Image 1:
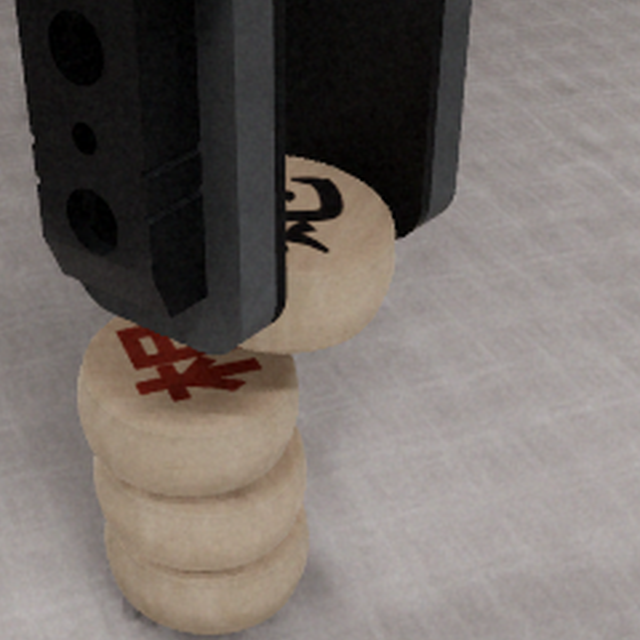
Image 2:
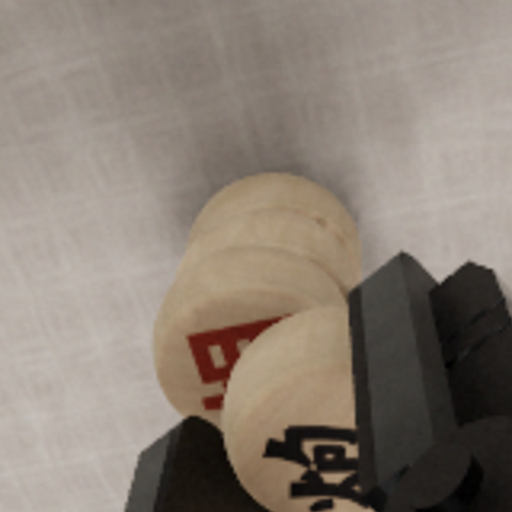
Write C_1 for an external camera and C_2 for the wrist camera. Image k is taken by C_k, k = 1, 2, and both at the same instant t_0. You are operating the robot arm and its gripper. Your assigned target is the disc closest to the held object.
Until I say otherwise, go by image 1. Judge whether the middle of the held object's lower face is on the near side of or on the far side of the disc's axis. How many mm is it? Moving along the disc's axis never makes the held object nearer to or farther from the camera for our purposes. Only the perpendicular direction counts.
far side, 4.1 mm

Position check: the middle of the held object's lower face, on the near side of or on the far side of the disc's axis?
far side

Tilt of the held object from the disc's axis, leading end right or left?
left

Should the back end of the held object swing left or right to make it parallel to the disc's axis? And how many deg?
left, 4°

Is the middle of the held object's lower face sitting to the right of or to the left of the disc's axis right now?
right

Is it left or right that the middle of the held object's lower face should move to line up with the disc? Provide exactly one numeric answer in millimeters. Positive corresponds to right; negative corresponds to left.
-8.3

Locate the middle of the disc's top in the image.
(188, 356)

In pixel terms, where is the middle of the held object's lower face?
(268, 291)

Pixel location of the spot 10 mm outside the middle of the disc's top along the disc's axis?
(189, 282)

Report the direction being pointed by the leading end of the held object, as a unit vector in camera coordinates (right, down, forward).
[-0.03, 0.78, 0.62]

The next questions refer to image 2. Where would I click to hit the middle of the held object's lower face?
(331, 388)

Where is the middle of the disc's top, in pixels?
(252, 372)

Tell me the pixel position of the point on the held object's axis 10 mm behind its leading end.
(342, 447)

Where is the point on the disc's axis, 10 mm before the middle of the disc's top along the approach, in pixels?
(251, 427)

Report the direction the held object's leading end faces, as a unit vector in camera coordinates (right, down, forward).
[-0.07, -0.61, 0.79]

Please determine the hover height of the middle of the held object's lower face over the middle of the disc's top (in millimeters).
6.3 mm

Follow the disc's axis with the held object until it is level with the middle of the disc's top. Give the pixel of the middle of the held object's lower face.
(329, 354)

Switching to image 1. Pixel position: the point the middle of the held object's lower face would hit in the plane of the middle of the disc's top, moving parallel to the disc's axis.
(264, 337)

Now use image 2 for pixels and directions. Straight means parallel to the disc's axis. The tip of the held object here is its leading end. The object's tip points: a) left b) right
a

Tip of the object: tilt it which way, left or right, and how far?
4° to the right

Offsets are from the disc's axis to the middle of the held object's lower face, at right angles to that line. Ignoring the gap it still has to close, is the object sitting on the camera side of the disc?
Yes
